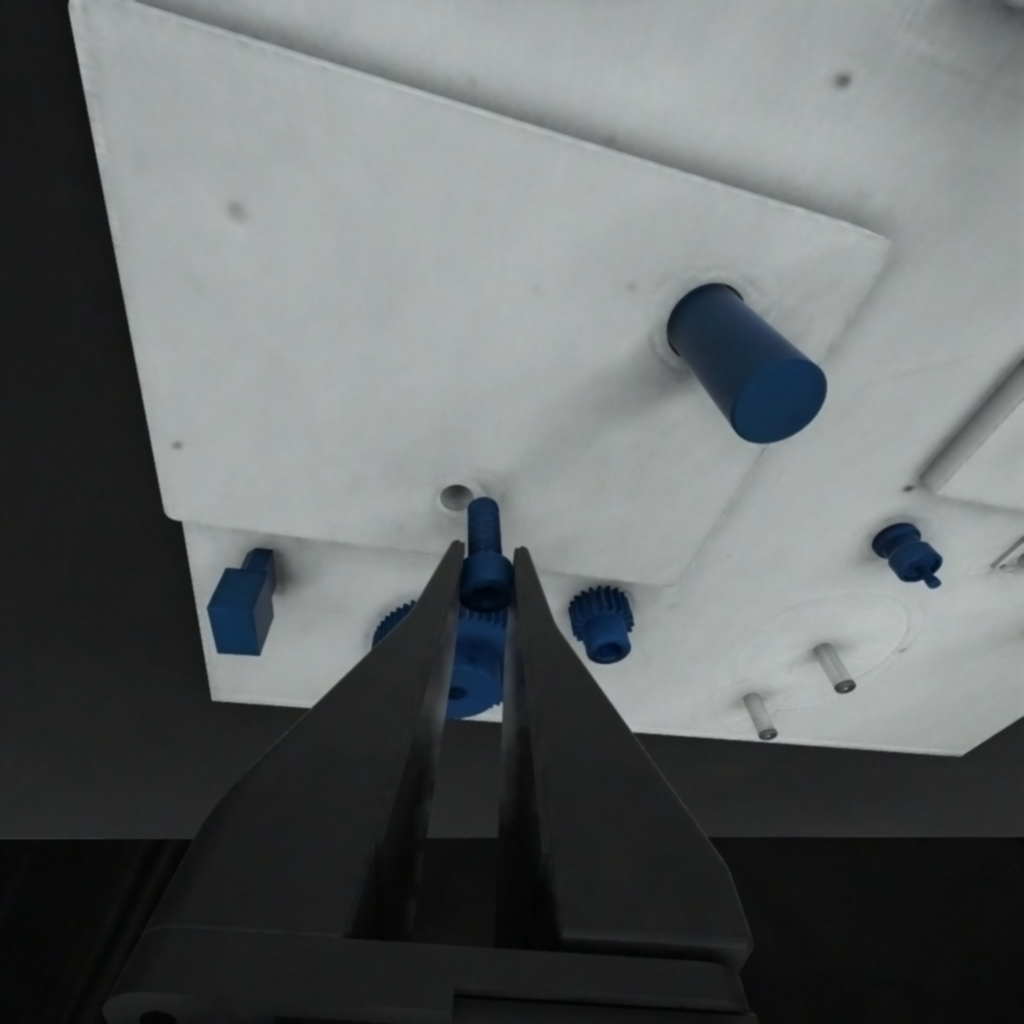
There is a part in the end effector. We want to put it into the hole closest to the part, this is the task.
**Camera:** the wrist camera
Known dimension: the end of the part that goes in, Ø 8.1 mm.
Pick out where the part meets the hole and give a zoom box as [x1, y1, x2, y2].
[410, 400, 600, 590]
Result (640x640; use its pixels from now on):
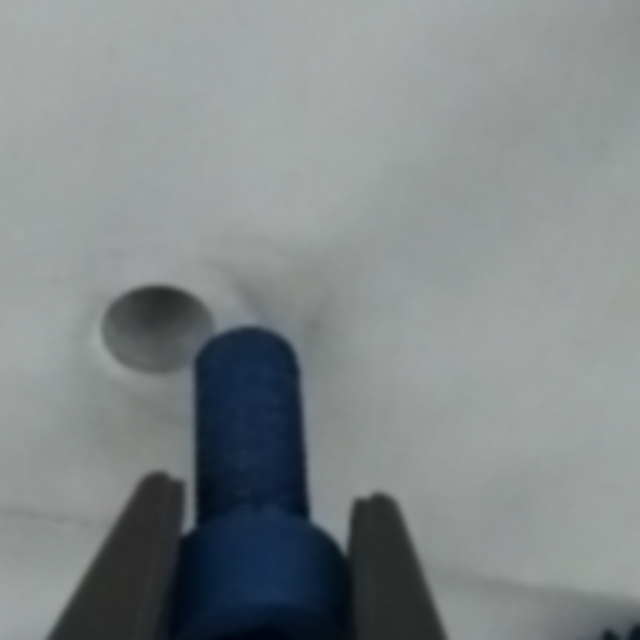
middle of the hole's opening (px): (158, 332)
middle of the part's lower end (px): (246, 366)
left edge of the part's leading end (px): (192, 366)
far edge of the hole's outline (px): (159, 375)
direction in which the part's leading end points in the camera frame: [-0.07, -0.69, 0.72]
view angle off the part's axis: 44 deg
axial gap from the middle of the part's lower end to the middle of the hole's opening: 7 mm
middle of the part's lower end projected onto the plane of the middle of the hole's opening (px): (245, 312)
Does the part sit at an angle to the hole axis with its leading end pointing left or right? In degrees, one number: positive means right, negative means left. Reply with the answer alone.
0
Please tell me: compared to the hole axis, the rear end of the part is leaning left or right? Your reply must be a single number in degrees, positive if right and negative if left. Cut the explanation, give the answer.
0
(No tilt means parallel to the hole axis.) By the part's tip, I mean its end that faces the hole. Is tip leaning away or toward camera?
toward
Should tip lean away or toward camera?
away
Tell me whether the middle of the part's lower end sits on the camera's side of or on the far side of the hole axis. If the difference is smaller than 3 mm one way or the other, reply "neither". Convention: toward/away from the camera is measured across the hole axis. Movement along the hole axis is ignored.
neither
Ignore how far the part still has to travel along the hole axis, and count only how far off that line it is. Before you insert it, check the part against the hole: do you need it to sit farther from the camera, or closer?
Farther
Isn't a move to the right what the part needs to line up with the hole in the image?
No
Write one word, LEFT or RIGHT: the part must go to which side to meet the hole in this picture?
LEFT
